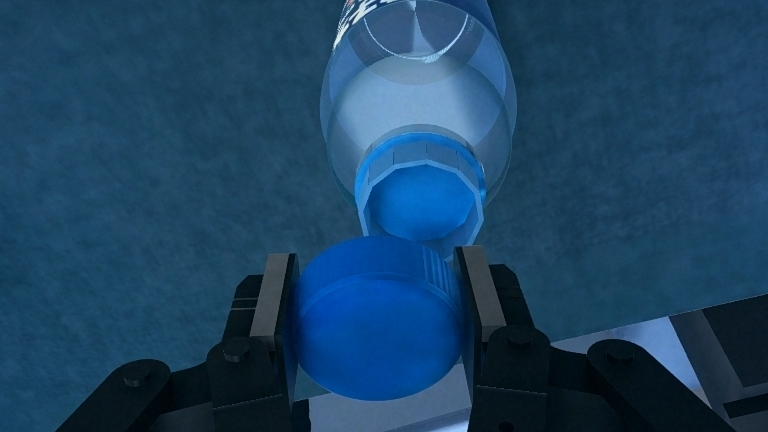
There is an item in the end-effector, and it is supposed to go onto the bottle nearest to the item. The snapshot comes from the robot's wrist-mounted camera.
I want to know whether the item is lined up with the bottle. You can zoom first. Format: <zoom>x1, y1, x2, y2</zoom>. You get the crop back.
<zoom>190, 92, 530, 432</zoom>
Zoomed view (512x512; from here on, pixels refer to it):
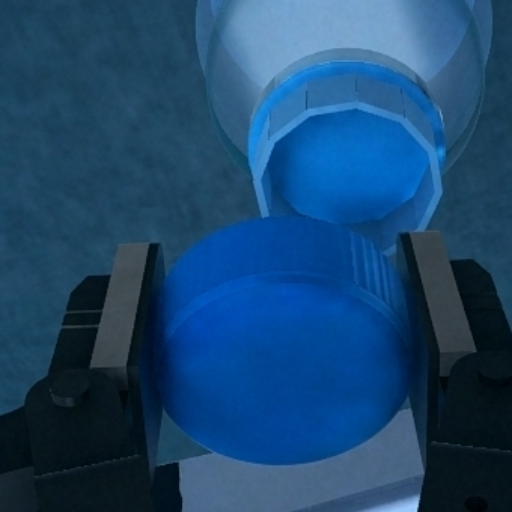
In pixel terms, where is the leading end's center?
[282, 314]
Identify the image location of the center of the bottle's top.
[347, 186]
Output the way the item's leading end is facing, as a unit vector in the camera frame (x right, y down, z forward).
[-0.04, -0.58, 0.81]
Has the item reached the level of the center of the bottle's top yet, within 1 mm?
No
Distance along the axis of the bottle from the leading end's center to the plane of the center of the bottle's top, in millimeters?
33 mm
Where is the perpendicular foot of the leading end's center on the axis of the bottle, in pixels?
[352, 290]
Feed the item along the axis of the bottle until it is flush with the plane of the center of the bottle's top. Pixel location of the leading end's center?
[286, 208]
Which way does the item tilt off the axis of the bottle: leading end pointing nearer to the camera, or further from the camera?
Nearer
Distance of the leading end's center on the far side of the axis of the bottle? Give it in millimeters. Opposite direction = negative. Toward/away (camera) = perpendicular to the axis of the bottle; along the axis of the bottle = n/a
5
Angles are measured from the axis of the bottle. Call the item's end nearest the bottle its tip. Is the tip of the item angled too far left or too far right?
Too far left
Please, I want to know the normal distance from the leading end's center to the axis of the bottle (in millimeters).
12
